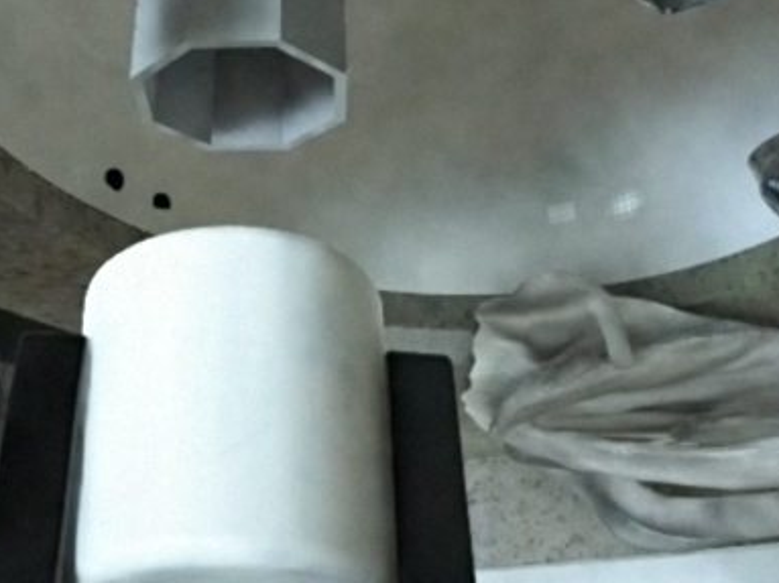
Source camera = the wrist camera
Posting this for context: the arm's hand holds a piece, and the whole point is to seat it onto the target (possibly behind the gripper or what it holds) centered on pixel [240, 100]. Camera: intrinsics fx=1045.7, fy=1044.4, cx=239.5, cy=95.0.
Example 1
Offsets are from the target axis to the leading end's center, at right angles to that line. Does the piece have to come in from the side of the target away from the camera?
Yes

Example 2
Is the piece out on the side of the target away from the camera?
Yes

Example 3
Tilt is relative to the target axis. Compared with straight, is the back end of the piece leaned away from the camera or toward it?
Toward the camera
